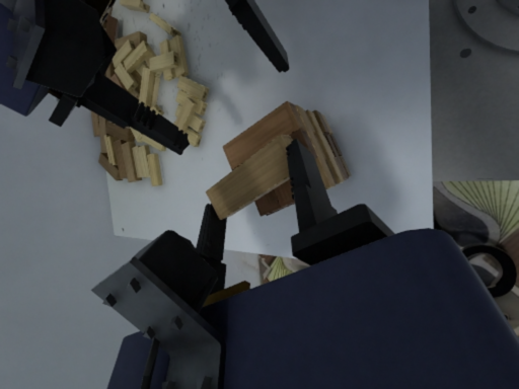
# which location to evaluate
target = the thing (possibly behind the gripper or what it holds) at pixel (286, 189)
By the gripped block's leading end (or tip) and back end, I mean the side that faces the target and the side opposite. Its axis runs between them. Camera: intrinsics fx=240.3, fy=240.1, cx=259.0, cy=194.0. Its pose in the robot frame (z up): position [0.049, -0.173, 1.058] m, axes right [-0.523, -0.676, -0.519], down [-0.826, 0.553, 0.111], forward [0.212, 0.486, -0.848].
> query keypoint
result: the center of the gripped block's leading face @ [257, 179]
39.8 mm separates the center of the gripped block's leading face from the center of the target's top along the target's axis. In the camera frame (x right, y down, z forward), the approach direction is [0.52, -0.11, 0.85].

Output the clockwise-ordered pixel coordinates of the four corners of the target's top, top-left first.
[270, 181], [293, 170], [305, 197], [280, 207]
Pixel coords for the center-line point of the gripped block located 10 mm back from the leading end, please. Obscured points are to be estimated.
[249, 181]
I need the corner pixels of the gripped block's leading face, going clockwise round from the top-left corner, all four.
[217, 188], [289, 134], [308, 167], [231, 215]
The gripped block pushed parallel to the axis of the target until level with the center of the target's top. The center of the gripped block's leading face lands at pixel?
[284, 176]
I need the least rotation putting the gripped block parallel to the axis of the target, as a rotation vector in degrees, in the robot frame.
[1, 4, 0]
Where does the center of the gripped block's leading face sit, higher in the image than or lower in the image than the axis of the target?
Higher
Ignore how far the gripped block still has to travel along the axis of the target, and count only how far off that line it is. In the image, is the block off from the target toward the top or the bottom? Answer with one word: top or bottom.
top
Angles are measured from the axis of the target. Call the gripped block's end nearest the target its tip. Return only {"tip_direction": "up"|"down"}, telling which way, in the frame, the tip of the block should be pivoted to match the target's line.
{"tip_direction": "down"}
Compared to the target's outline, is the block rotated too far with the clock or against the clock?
against
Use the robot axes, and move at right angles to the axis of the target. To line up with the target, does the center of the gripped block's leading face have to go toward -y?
No
